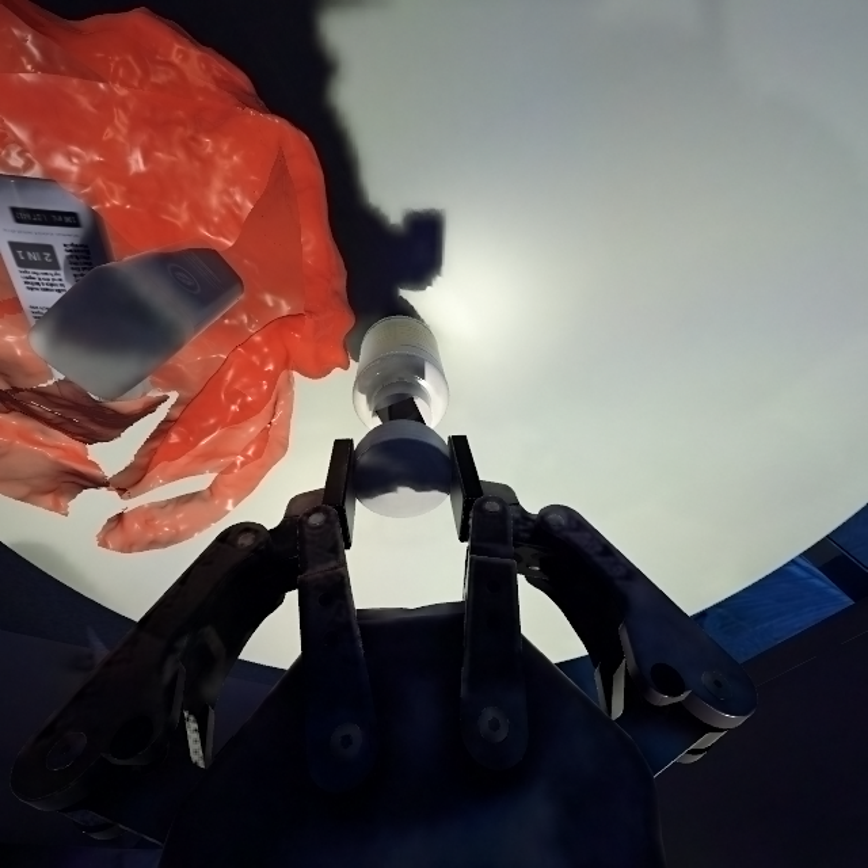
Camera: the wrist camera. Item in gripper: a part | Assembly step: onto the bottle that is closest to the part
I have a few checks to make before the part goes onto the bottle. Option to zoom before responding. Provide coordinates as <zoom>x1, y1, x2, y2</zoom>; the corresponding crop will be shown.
<zoom>300, 270, 540, 510</zoom>
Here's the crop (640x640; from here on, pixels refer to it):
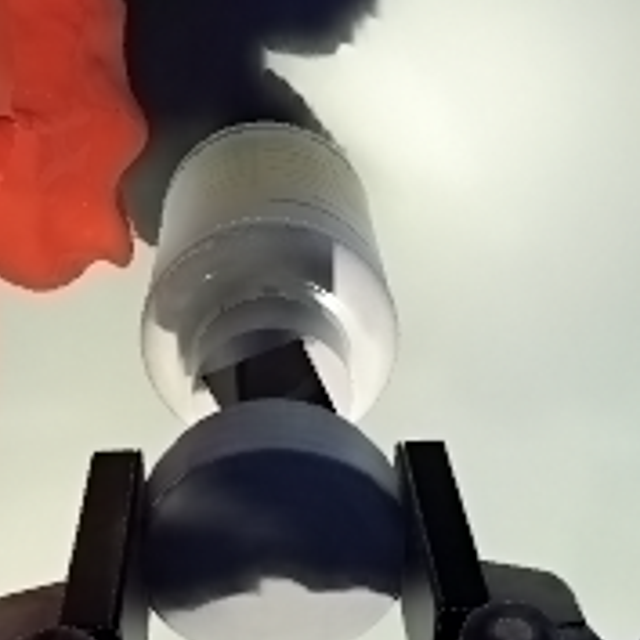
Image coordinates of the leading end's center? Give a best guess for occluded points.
[273, 498]
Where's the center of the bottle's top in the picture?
[272, 399]
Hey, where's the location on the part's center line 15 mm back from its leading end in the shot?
[275, 561]
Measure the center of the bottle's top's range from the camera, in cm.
20.1 cm
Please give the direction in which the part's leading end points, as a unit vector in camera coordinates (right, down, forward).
[-0.09, -0.55, 0.83]
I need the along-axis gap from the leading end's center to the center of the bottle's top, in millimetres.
45.0 mm
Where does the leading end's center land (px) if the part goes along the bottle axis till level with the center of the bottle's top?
[269, 355]
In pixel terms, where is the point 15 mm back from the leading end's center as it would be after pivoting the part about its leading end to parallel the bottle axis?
[274, 562]
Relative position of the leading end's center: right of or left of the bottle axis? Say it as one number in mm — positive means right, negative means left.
-0.4
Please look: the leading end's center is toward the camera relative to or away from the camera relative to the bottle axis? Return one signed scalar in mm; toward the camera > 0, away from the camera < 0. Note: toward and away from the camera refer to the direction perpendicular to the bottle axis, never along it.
9.9
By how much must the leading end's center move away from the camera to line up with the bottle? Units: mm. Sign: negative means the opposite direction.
9.9
